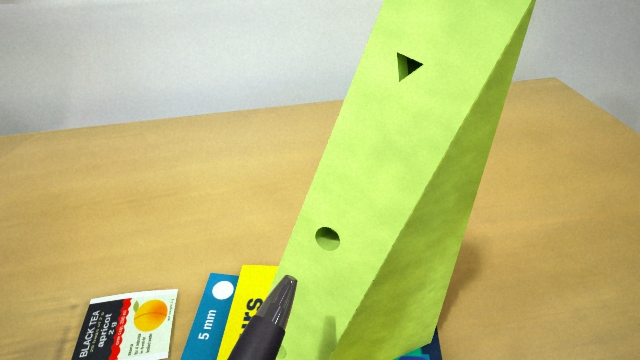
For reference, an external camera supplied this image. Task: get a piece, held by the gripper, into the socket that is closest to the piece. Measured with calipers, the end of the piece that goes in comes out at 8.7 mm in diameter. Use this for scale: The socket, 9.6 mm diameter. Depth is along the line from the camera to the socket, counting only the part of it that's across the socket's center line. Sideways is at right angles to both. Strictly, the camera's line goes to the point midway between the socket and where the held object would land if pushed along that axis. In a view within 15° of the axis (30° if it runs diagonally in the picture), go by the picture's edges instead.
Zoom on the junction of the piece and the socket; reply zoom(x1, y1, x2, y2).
zoom(180, 130, 410, 360)
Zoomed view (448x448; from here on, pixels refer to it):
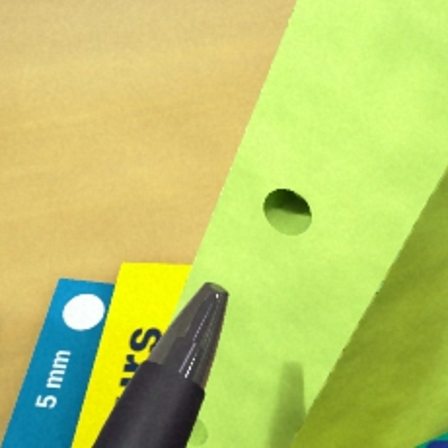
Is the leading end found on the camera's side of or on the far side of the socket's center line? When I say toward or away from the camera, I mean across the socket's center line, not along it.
camera's side
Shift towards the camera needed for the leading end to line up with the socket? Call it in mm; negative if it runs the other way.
-5.9
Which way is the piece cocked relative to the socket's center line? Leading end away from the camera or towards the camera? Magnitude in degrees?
27° towards
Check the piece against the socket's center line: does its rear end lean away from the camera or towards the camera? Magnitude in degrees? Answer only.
27° away
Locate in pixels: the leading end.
(217, 287)
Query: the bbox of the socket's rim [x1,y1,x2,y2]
[263, 188, 311, 235]
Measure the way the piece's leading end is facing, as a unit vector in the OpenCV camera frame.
[0.39, -0.74, 0.54]
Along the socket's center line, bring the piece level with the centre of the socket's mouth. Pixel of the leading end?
(299, 188)
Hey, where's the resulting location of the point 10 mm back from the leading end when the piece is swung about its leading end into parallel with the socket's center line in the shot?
(183, 328)
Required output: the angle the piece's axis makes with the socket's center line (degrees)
29
